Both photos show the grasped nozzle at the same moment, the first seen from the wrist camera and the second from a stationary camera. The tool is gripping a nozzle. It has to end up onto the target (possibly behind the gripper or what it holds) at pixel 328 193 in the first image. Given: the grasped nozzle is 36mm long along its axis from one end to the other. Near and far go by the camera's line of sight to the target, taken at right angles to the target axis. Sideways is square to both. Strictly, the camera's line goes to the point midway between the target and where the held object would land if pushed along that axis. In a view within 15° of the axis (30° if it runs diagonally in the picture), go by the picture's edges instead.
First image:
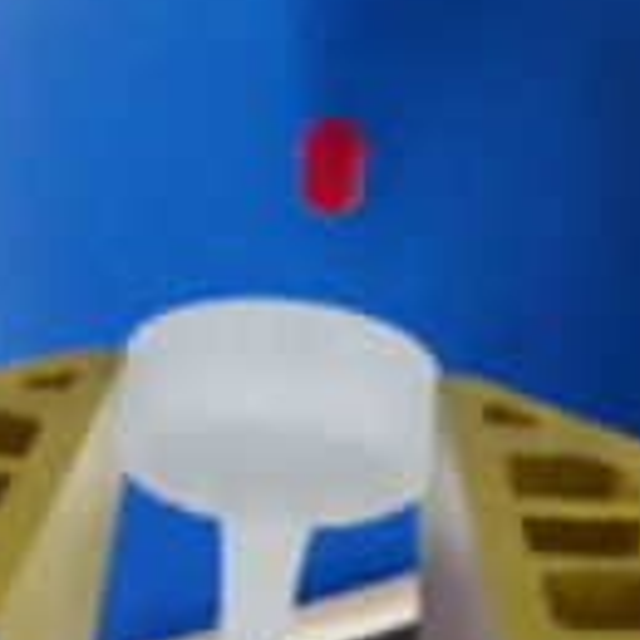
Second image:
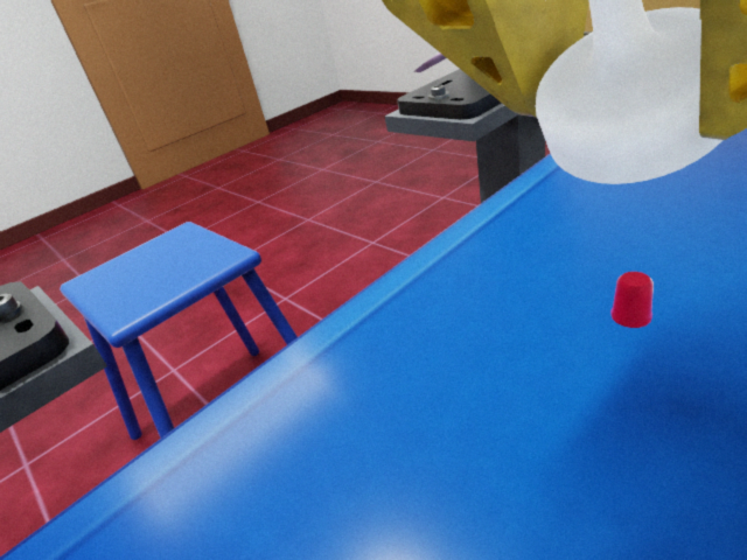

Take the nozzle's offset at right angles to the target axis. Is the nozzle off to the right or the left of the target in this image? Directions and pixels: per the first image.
The left
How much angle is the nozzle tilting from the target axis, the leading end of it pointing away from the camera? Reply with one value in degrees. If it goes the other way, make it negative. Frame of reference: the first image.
-26.2
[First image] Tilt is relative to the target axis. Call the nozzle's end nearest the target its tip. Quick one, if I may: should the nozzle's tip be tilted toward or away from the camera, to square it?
Away
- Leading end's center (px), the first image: (281, 372)
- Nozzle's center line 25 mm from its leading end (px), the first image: (256, 603)
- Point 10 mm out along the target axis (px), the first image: (324, 240)
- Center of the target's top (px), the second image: (635, 278)
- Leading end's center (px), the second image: (636, 117)
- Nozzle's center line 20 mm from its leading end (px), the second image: (618, 23)
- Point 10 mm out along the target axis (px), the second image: (639, 239)
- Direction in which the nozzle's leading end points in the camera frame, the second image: [0.50, 0.53, 0.69]
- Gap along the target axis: 35.1 mm
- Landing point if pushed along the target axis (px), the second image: (622, 273)
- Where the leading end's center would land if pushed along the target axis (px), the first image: (302, 188)
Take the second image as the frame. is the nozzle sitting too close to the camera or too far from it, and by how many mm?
too far from the camera, 1.6 mm
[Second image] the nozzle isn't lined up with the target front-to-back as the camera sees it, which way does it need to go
forward, toward the camera
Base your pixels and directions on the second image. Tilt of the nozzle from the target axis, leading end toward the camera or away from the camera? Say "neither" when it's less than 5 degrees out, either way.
Away
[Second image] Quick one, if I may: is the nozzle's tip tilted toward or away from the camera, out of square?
Away
